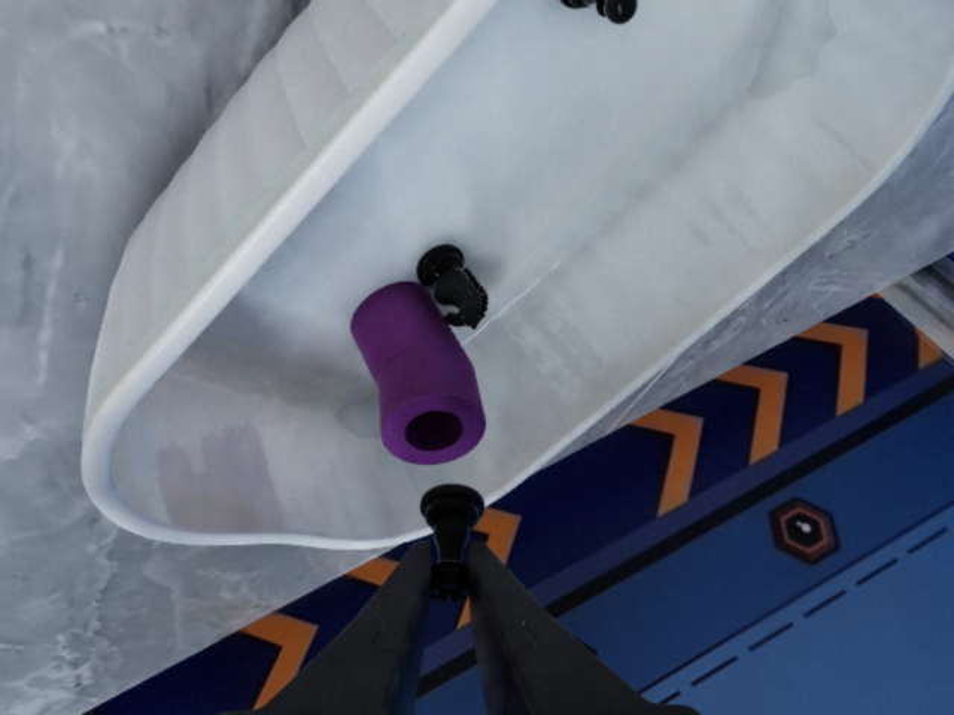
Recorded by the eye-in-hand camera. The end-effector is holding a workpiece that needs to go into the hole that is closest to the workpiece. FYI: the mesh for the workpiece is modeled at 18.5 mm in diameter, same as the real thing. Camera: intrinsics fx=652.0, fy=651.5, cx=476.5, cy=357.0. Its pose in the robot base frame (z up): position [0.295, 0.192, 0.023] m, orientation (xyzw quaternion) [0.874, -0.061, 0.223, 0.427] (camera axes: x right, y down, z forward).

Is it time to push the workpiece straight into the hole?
Not yet. Swing the workpiece's tail end 9 degrees to the right, pivoting on its leading end. Move the workpiece 2.4 mm to the left and 4.4 mm away from the viewer. Then push it straight in.
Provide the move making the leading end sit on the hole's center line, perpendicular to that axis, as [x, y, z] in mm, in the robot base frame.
[-2.0, -4.6, 0.2]
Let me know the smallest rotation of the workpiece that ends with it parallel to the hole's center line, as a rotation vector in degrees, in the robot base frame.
[-1, 9, -2]
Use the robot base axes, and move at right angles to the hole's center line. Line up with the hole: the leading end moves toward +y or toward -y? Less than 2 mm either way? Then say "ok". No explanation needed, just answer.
-y
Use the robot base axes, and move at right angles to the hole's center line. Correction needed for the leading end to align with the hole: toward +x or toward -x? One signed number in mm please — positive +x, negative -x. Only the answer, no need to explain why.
-2.0
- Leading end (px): (452, 501)
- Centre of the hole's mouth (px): (434, 431)
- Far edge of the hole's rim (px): (437, 450)
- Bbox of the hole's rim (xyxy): [404, 410, 463, 451]
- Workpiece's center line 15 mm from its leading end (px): (450, 548)
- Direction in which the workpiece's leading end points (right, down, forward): [0.00, -0.68, 0.73]
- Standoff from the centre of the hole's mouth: 31.5 mm
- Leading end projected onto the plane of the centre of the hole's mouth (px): (440, 421)
